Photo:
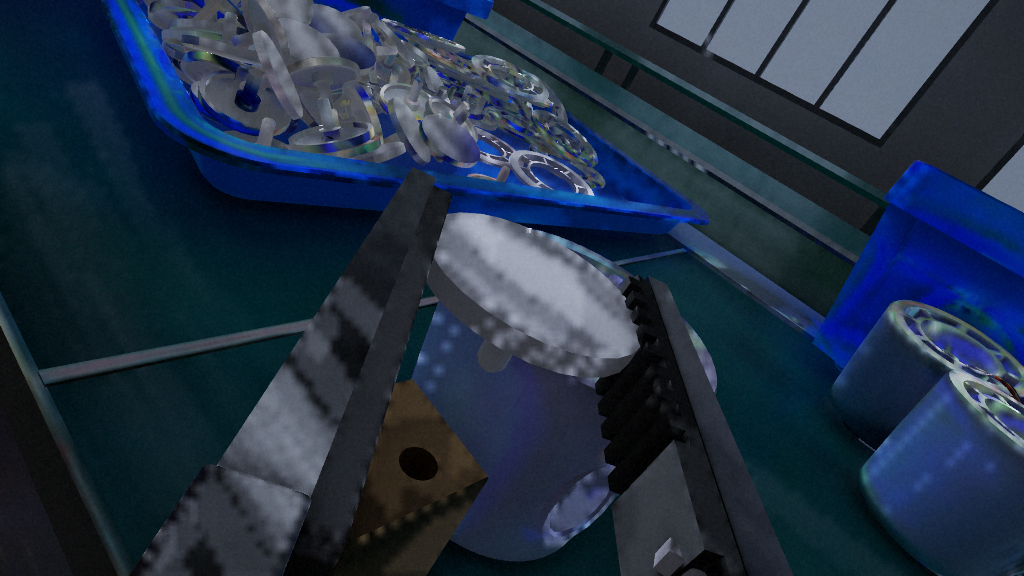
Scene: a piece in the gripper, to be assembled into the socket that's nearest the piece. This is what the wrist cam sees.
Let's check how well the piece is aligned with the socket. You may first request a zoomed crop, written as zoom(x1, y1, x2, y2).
zoom(350, 210, 680, 540)
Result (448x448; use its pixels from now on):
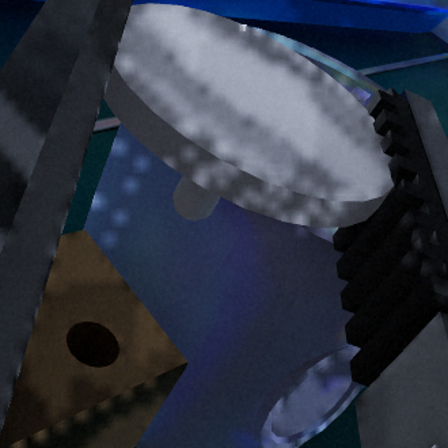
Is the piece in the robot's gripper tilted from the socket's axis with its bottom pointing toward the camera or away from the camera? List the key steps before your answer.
Bottom at (188, 210)
10 mm back along its center line: (229, 138)
If it were straight, that would be at (227, 139)
The difference has a component of 1.5 px away from the camera
At about 4.63 px/mm, that's 1.5 / 4.63 = 0.3 mm
Its tail end leans asin(0.3 / 10) = 2° that way, so its bottom points toward the camera
=> Toward
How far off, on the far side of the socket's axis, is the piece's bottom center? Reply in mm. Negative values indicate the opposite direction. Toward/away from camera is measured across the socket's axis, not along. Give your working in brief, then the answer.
Bottom at (188, 210), socket at (93, 343)
Gap along the axis ≈ 20.9 mm
Pushed straight in, it lands at (117, 335)
Its miss has a component of 19.0 px away from the camera
Scale that way ≈ 6.31 px/mm
Offset = 19.0 / 6.31 = 3.0 mm
=> 3.0
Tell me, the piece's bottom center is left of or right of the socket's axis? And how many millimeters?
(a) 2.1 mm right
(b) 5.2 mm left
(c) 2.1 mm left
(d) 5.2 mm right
a
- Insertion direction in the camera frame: [-0.43, 0.79, 0.45]
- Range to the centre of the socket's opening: 9.5 cm
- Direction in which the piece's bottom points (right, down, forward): [-0.44, 0.80, 0.42]
